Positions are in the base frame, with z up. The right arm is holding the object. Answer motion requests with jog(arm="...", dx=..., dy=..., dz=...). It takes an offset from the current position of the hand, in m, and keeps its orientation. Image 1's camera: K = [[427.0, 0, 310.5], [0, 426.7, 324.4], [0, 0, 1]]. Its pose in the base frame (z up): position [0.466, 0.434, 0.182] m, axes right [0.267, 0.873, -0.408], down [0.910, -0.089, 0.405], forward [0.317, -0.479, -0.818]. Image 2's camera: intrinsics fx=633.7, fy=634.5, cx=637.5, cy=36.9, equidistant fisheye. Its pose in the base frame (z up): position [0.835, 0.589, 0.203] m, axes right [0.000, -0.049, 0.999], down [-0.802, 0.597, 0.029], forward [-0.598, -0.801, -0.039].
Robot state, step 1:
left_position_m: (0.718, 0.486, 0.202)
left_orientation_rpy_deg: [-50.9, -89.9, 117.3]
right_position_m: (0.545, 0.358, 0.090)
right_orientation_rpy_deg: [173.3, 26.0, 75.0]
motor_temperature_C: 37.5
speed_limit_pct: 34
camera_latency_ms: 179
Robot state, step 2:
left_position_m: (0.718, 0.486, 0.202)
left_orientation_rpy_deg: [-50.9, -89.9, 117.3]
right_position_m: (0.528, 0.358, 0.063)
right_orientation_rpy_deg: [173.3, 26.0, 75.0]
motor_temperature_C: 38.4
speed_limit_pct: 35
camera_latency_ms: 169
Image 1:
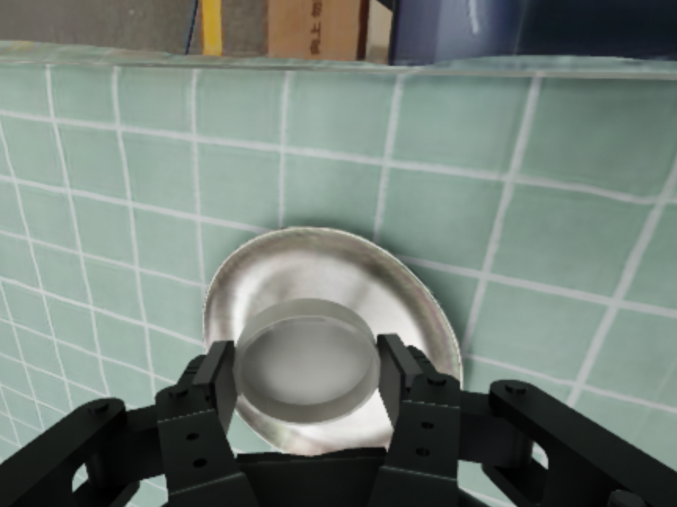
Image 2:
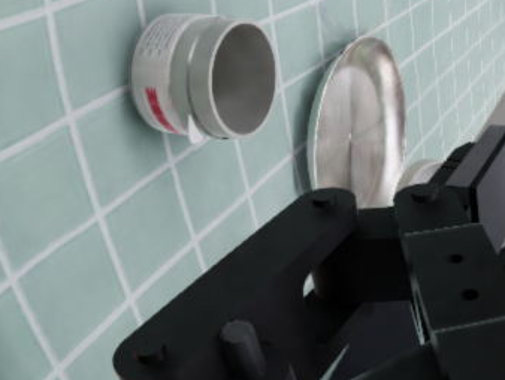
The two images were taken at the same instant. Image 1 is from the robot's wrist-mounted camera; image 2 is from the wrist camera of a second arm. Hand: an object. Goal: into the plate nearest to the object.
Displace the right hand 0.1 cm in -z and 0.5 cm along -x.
jog(arm="right", dx=-0.005, dy=0.000, dz=-0.001)
